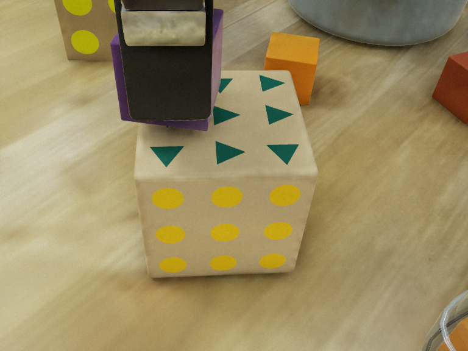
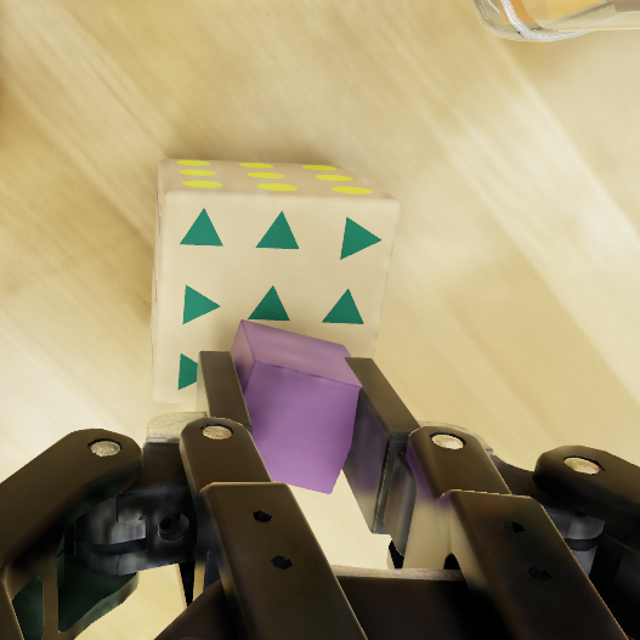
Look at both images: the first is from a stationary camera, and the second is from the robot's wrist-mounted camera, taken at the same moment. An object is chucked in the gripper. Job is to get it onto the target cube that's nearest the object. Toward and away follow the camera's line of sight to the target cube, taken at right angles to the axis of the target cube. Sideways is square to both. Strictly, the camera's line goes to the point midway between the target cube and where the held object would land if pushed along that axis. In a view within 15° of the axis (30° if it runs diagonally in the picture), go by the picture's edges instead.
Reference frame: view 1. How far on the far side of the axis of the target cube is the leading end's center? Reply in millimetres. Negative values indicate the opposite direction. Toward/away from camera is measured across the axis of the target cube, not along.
-2.1
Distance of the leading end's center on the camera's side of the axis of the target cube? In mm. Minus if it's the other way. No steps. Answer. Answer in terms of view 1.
2.1
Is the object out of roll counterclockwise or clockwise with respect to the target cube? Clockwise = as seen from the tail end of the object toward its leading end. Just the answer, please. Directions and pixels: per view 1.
clockwise
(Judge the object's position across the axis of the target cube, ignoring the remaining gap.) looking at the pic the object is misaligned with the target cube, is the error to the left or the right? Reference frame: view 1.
to the left
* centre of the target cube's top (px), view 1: [222, 115]
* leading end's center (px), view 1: [173, 100]
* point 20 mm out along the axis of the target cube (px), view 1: [224, 61]
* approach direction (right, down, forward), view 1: [-0.05, 0.69, 0.72]
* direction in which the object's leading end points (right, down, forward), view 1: [-0.05, 0.70, 0.71]
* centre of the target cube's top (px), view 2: [270, 308]
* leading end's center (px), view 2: [275, 380]
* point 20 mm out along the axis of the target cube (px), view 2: [285, 339]
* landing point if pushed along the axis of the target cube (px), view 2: [270, 368]
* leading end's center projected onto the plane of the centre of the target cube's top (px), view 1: [174, 119]
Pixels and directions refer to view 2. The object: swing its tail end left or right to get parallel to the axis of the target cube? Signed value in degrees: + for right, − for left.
0
